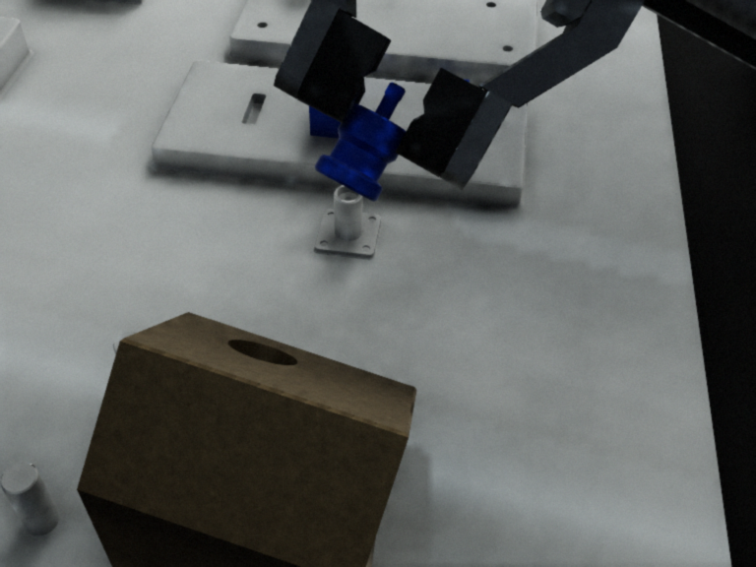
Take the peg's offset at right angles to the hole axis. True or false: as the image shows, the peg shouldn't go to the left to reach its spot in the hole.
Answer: False

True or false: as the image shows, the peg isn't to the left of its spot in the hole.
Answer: True

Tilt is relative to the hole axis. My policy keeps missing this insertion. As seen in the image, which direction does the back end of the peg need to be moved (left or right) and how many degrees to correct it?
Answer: Left, 11 degrees

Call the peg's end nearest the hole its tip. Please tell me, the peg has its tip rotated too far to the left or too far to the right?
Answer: Too far to the left.
